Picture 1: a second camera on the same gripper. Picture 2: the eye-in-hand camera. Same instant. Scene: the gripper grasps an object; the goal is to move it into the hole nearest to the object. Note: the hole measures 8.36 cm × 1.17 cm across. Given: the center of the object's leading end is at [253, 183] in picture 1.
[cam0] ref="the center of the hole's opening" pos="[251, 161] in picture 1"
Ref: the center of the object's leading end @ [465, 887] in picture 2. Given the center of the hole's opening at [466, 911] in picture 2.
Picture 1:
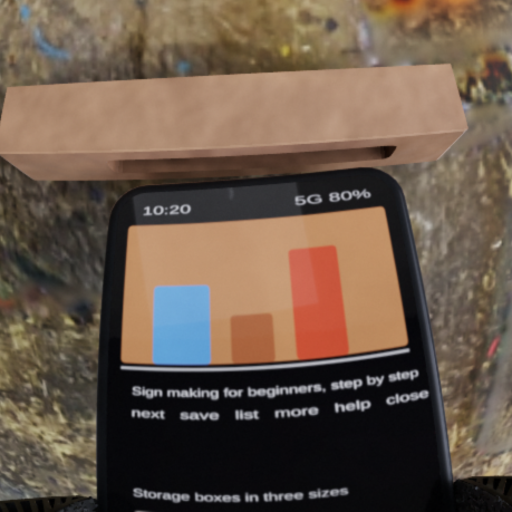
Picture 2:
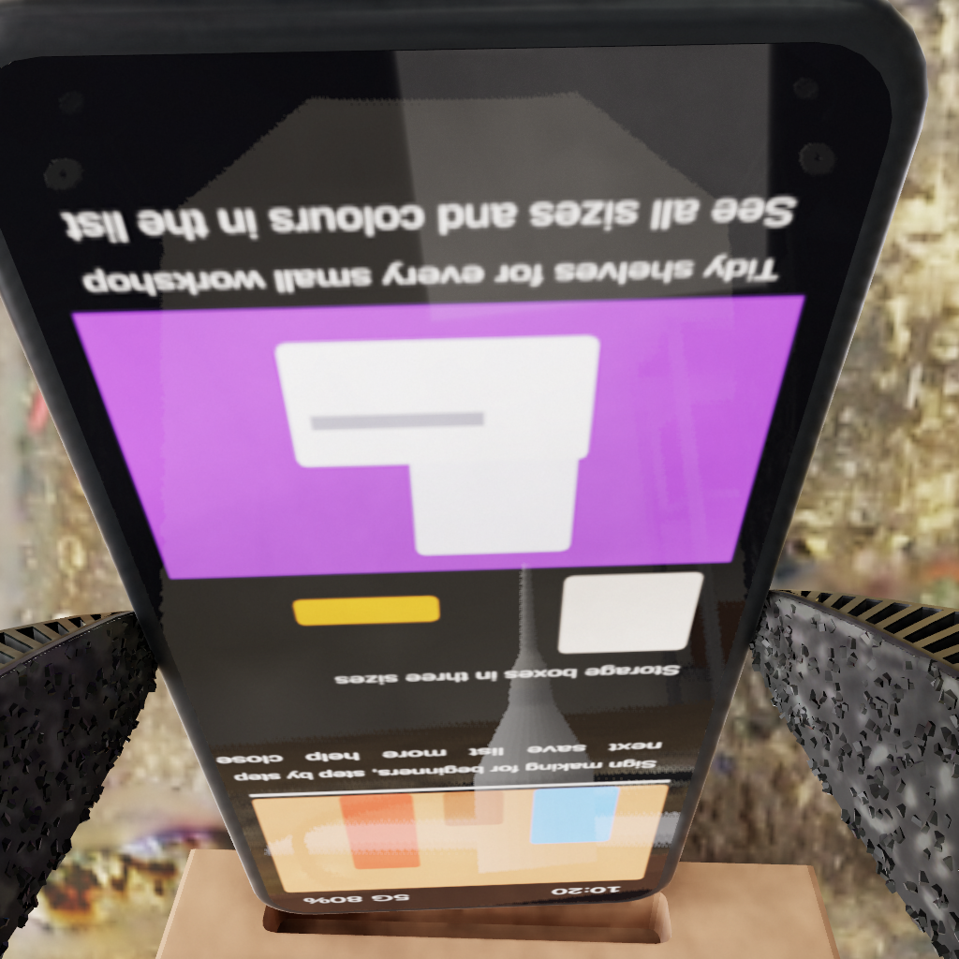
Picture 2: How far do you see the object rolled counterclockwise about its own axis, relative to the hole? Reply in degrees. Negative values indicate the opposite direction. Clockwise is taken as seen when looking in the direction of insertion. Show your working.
Across its leading end, its midline runs from [291, 894] to [638, 881]
Matched to the hole, that would run from [292, 882] to [639, 892]
So it's rolled about 4° counterclockwise
So: 4

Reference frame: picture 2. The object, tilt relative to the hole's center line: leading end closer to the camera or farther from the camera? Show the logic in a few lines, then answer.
Leading end at [465, 887]
50 mm back along its center line: [460, 764]
If it were straight, that would be at [462, 718]
The difference has a component of 42.5 px closer to the camera
At about 4.59 px/mm, that's 42.5 / 4.59 = 9.3 mm
Its rear end leans asin(9.3 / 50) = 11° that way, so its leading end points farther from the camera
So: Farther

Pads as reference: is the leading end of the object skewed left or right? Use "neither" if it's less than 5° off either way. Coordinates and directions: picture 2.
neither

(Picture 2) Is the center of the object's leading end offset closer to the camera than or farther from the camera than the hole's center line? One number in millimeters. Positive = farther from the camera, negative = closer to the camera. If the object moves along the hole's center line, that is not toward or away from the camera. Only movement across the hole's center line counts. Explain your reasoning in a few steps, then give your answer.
Picture 2: leading end at [465, 887], hole at [466, 911]
Picture 1: leading end at [253, 183], hole at [251, 161]
Let g be the gap along the axis, d the offset away from picture 2's camera, and s the offset to the right in picture 2
s ≈ -0.2 mm
In picture 2 it looks 4.4 mm out along the axis: 0.52 g + 0.85 d = 4.4
In picture 1 it looks 6.0 mm out along the axis: 0.94 g + 0.33 d + 0.02 s = 6.0
Solving: g = 5.8 mm, d = 1.6 mm
So: 1.6

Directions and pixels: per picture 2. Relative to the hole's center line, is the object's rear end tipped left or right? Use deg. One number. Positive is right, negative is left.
0

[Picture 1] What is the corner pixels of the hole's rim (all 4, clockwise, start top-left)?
[103, 160], [398, 144], [388, 158], [115, 173]

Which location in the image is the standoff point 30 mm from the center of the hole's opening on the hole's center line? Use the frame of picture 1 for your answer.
[257, 267]

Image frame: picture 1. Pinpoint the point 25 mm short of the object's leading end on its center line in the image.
[258, 267]

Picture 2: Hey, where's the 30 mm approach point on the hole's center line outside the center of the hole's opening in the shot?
[465, 819]

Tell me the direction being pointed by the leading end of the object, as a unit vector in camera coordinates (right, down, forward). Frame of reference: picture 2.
[0.01, 0.72, 0.70]

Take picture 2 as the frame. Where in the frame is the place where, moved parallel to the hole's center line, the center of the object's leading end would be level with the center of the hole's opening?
[465, 904]

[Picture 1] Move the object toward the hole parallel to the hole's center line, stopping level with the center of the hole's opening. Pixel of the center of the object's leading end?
[252, 163]

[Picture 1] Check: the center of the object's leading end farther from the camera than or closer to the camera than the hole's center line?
Farther

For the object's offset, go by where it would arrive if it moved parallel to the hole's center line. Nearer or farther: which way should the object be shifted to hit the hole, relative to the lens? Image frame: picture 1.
Nearer
